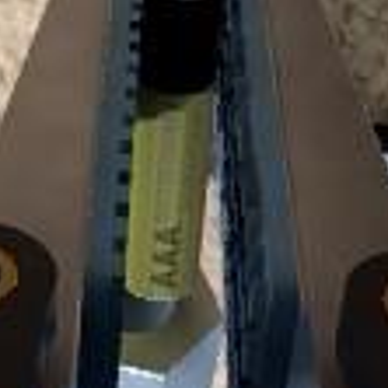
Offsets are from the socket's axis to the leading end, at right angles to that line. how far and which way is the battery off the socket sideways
3.0 mm right

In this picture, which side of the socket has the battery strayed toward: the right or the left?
It has strayed toward the right.

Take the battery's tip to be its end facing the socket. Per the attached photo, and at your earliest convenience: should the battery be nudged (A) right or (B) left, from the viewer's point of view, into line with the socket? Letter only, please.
B

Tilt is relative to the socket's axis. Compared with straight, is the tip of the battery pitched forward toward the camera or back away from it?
The tip is pitched forward toward the camera.

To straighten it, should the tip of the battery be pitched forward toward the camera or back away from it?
The tip should be pitched back away from the camera.

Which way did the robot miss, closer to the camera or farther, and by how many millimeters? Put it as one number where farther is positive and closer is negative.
+2.2 mm

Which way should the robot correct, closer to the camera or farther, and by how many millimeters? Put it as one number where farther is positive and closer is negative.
-2.2 mm

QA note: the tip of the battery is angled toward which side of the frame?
Right

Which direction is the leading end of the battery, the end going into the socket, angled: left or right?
right

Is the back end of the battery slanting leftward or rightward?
It slants leftward.
